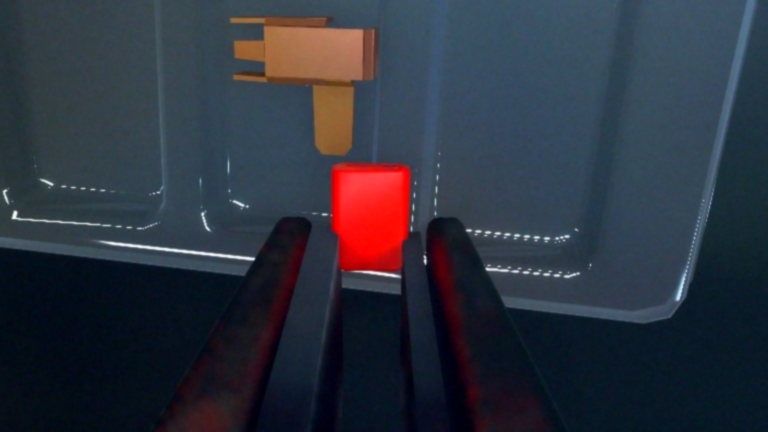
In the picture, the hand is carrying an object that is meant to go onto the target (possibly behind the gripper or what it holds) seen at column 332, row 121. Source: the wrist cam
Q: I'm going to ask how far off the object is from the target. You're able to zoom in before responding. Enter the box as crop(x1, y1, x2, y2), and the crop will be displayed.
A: crop(230, 0, 640, 410)
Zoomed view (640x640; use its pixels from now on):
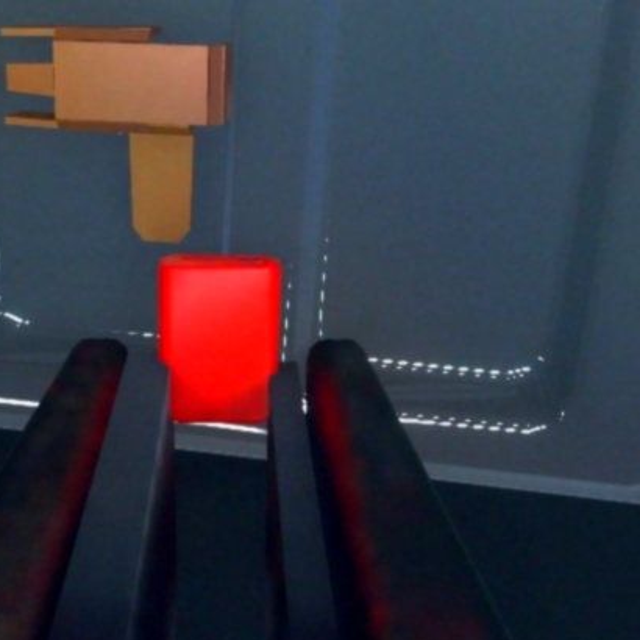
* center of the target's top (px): [160, 188]
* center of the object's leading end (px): [219, 329]
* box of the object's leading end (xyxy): [162, 250, 279, 405]
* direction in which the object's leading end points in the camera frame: [0.00, -0.30, 0.95]
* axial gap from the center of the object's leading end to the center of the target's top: 4.0 mm
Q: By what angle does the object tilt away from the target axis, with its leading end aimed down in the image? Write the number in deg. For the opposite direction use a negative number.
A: 2
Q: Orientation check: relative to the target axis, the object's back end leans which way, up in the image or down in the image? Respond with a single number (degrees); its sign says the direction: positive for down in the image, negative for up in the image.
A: -2
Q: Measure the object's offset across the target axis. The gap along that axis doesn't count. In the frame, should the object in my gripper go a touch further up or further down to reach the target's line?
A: up
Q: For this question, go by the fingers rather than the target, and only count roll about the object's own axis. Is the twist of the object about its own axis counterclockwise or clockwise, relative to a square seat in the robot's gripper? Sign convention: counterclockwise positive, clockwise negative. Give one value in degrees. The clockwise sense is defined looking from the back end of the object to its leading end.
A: -1
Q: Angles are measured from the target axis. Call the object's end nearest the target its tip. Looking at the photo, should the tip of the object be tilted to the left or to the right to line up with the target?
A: To the right.
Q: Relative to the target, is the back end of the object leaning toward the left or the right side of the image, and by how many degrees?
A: Toward the right side, 8 degrees
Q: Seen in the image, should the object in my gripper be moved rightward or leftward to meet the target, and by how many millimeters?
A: Leftward, 4.8 mm
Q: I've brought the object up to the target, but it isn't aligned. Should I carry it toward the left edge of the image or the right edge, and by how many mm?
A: The left edge, 4.8 mm
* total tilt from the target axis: 8°
